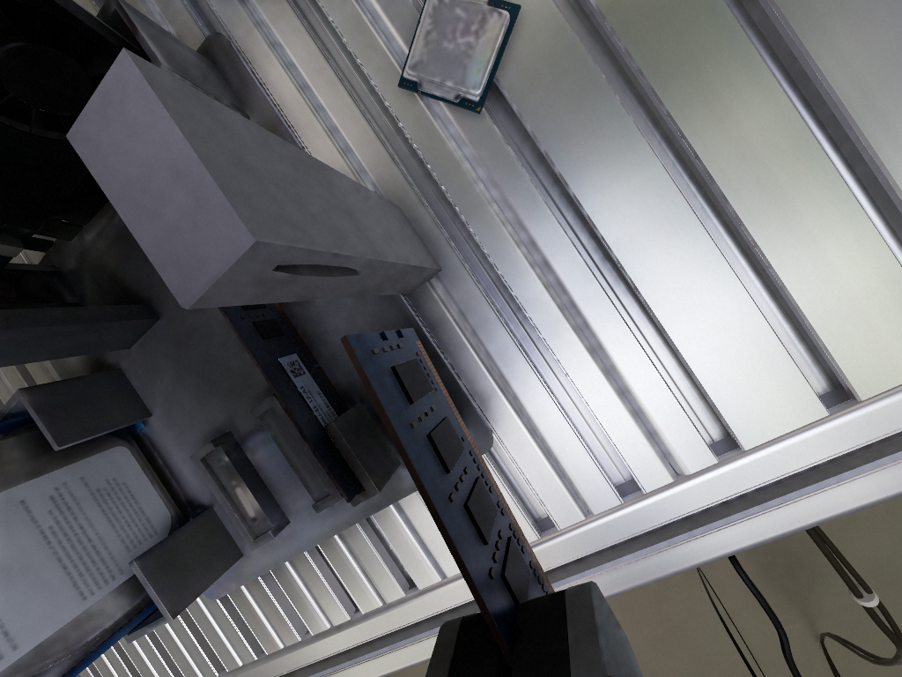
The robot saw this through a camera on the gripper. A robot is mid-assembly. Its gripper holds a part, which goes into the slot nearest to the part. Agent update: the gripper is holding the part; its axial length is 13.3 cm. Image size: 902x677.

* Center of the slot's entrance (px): (327, 271)
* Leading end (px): (383, 332)
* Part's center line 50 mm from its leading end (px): (495, 544)
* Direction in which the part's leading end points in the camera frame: [-0.48, -0.88, 0.07]
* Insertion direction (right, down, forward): [-0.56, -0.83, 0.01]
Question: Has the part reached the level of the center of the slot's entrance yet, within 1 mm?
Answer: No
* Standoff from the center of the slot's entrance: 17.7 mm
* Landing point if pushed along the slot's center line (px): (337, 264)
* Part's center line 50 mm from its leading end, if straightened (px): (513, 523)
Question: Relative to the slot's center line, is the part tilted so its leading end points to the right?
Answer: Yes
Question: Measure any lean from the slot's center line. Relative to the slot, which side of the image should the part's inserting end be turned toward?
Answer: Left
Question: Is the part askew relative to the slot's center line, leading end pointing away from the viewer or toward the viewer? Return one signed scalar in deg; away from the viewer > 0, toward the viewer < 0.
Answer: 3
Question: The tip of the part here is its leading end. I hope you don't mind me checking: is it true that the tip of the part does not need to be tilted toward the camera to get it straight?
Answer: No
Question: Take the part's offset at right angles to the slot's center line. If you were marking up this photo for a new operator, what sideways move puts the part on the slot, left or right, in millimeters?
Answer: Left, 2.6 mm
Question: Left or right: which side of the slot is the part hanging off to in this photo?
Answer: right
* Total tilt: 7 degrees
